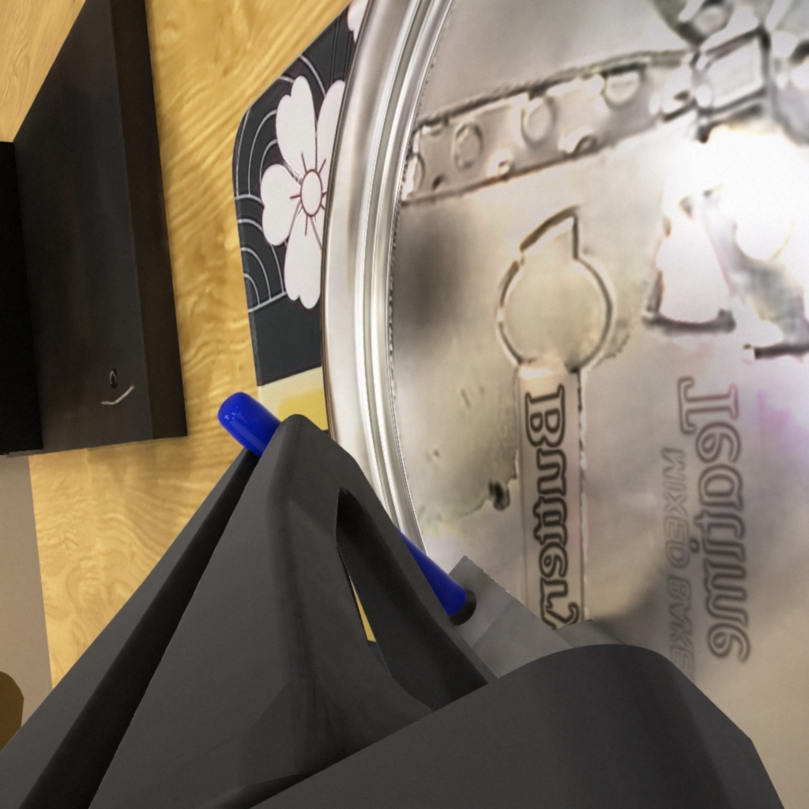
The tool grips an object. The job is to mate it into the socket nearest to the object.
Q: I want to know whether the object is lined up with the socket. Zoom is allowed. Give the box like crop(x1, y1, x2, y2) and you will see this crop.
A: crop(400, 560, 500, 660)
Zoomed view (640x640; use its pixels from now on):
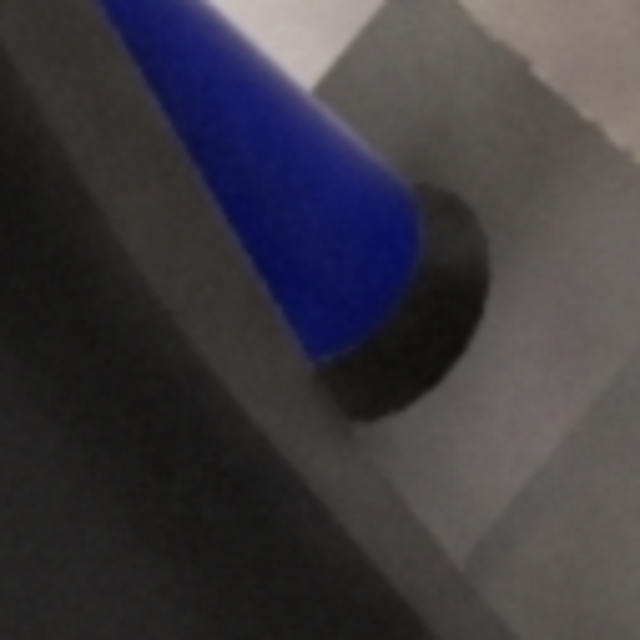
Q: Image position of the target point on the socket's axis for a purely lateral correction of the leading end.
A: [344, 271]
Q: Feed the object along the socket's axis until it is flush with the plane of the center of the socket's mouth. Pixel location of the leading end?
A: [372, 298]
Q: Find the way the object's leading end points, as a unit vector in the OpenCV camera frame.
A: [0.60, 0.62, 0.51]
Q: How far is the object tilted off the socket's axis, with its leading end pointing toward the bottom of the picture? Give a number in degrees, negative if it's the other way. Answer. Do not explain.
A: 2
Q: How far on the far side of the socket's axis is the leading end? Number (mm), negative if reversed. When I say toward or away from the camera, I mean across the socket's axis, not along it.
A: 0
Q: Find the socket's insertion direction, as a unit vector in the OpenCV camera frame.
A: [0.58, 0.57, 0.57]
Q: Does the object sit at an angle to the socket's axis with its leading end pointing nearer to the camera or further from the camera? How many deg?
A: 4° nearer
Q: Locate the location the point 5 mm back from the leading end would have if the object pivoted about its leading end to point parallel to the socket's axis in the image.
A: [233, 186]
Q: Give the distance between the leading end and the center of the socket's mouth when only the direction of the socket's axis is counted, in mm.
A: 2
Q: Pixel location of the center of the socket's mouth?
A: [381, 301]
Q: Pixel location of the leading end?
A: [336, 269]
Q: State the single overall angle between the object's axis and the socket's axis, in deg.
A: 5
